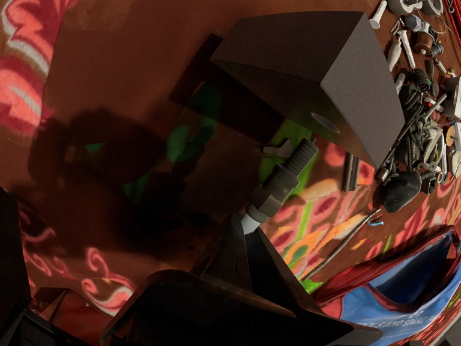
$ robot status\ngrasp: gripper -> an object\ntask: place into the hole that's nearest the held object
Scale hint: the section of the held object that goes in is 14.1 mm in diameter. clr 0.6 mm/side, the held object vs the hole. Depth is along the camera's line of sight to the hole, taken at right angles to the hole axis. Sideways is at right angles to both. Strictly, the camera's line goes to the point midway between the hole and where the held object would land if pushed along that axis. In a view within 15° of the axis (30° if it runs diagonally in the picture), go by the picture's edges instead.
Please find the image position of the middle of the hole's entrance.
(325, 123)

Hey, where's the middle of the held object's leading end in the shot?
(315, 138)

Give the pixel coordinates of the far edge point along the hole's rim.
(323, 125)

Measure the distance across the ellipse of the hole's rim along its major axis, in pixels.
32 px

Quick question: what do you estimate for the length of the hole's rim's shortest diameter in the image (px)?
6 px

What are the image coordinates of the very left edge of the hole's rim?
(312, 114)

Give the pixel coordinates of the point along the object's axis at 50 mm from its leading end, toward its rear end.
(249, 220)

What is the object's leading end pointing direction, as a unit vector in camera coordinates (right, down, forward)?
[0.58, -0.78, -0.22]

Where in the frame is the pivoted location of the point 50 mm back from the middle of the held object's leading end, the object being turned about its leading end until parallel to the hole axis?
(253, 224)

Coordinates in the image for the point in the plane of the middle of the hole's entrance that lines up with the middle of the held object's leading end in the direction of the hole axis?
(326, 121)

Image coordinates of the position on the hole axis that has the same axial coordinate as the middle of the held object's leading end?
(314, 139)

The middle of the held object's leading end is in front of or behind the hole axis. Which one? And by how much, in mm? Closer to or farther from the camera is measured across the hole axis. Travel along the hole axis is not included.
Unclear from this view: probably between 12 mm in front and 2 mm in front. I'd look again from closer, or from another side.

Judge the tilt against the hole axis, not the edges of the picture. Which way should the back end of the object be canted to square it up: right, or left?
It should be canted right.

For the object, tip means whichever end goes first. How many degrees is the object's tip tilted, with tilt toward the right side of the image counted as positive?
3°
